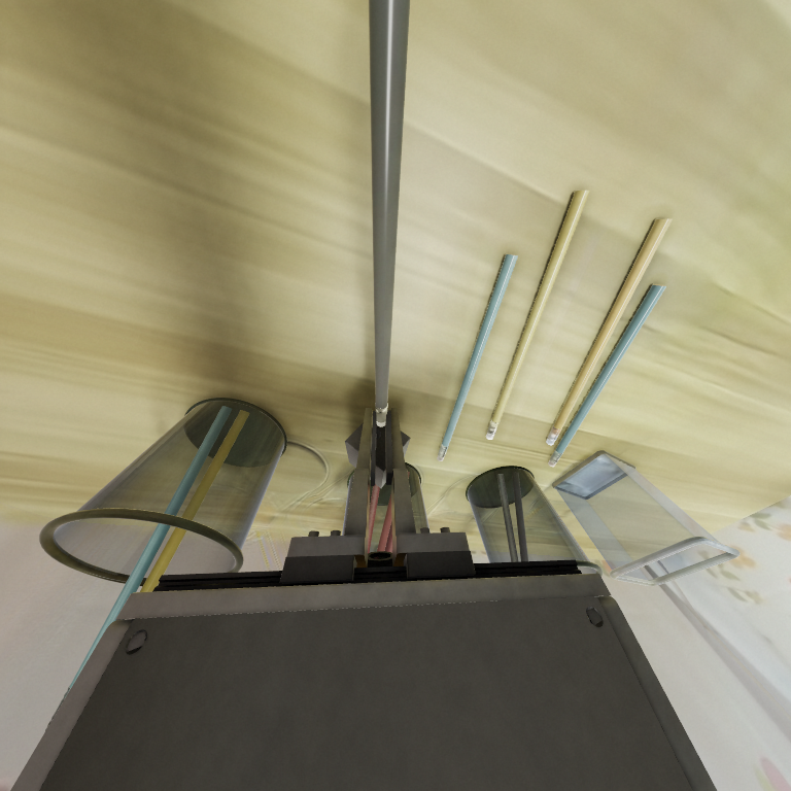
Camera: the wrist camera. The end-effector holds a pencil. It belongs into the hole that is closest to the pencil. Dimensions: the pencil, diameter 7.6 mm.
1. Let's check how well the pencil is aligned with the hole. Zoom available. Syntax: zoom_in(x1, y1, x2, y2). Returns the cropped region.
zoom_in(320, 380, 430, 490)
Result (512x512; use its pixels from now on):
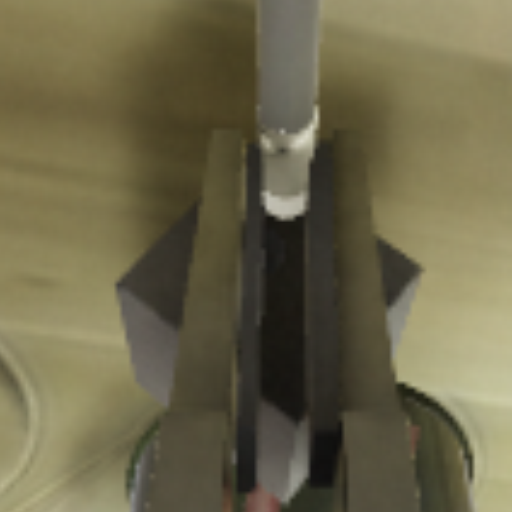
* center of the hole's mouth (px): (259, 250)
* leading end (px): (285, 200)
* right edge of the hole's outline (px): (286, 251)
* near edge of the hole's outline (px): (257, 275)
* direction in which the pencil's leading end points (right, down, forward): [-0.06, 0.59, 0.80]
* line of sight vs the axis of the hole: 26.4°
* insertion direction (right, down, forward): [-0.09, 0.59, 0.81]
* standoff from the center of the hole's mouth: 18.0 mm
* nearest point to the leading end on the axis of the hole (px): (261, 194)
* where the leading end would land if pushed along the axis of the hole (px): (281, 255)
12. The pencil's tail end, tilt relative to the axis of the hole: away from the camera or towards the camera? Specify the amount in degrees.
away, 0.6°
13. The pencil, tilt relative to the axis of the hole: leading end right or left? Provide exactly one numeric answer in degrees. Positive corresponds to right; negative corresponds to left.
1.8
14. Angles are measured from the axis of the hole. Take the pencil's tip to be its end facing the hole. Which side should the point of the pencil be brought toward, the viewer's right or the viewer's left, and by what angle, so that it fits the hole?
The viewer's left, 1.8°
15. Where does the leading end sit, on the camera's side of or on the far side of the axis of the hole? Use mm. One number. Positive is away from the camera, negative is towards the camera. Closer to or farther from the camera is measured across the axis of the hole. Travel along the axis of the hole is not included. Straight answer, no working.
-0.8
